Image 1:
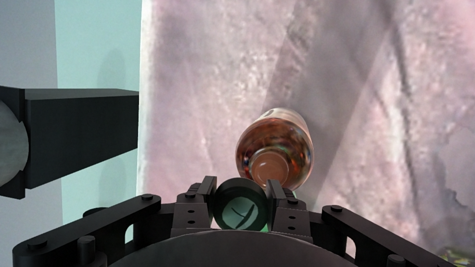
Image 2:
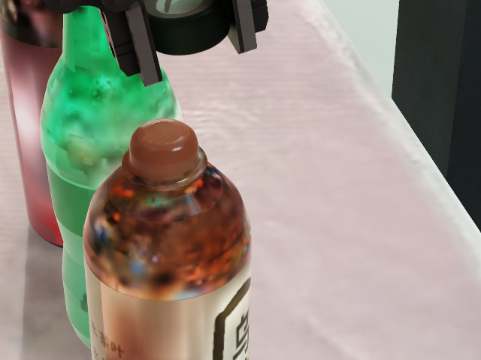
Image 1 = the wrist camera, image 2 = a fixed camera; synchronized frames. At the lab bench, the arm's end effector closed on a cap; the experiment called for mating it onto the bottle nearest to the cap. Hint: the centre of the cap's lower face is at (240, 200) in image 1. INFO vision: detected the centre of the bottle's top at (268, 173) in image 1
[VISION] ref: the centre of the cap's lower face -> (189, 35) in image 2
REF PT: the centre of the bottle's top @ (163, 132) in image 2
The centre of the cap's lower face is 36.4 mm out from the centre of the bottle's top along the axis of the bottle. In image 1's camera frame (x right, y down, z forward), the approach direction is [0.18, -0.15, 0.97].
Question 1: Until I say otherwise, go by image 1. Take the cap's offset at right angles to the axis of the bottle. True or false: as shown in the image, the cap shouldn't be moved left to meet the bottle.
True
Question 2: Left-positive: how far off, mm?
10.9 mm
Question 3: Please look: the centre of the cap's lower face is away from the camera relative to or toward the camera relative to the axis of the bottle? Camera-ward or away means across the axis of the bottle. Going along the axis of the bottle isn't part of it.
Away
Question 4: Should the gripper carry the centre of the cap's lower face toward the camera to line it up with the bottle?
Yes
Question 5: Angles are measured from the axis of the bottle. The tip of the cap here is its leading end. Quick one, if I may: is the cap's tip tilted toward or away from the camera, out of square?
Toward
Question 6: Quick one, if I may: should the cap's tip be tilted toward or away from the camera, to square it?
Away
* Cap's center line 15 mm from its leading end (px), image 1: (239, 212)
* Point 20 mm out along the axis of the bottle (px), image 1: (266, 182)
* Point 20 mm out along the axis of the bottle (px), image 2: (161, 89)
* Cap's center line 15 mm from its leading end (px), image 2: (181, 0)
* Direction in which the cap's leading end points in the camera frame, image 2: [0.17, 0.78, 0.60]
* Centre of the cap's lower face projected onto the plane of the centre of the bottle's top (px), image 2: (191, 115)
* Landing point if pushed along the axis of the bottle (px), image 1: (249, 181)
